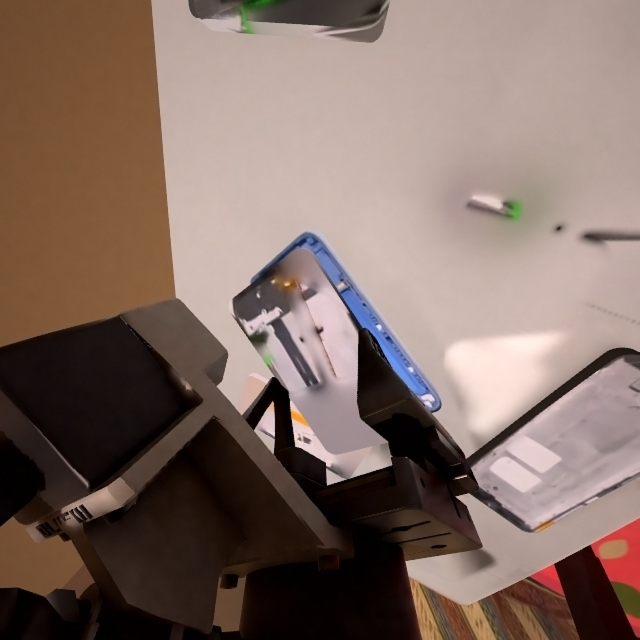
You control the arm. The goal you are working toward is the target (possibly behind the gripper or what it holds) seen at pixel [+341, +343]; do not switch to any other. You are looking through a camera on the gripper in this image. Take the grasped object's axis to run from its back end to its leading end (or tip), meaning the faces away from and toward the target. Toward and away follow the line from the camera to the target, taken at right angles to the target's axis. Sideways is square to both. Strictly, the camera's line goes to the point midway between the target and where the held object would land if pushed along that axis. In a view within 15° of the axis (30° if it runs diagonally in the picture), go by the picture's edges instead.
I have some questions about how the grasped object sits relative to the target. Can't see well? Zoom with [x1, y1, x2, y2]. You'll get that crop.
[180, 200, 500, 520]
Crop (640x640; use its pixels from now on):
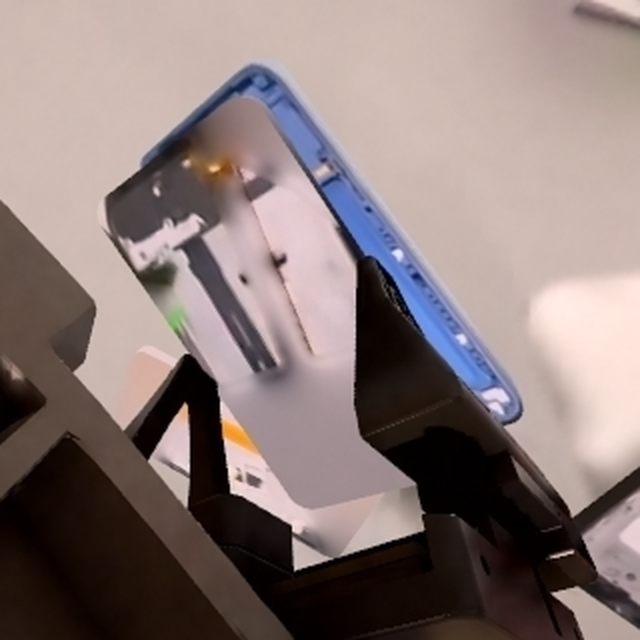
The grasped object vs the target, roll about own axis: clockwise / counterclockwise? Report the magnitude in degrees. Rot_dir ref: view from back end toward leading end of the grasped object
Clockwise, 4 deg
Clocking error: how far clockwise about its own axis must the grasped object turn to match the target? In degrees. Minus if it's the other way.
-4
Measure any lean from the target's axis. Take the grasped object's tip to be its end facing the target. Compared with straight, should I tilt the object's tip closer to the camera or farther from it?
Closer to the camera.
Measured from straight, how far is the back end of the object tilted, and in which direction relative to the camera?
10°, toward the camera
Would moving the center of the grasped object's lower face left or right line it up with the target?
Right
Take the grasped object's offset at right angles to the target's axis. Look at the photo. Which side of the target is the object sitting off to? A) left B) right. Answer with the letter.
A
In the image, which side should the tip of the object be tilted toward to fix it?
Right
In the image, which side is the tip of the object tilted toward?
Left
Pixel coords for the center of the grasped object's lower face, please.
(287, 326)
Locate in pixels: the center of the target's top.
(323, 286)
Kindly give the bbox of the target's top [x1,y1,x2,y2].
[132, 44, 534, 464]
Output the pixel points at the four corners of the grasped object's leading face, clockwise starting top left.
(90, 208), (254, 84), (490, 446), (313, 509)
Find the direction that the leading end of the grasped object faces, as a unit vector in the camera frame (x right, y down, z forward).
[0.22, -0.31, 0.92]
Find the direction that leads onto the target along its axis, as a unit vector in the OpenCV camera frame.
[0.35, -0.41, 0.84]
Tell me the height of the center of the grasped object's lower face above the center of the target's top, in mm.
35.0 mm
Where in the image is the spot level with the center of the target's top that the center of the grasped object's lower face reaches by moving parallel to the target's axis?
(316, 279)
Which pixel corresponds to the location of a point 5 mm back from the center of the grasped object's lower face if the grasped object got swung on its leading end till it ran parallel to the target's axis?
(283, 334)
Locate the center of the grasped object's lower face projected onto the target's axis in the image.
(296, 335)
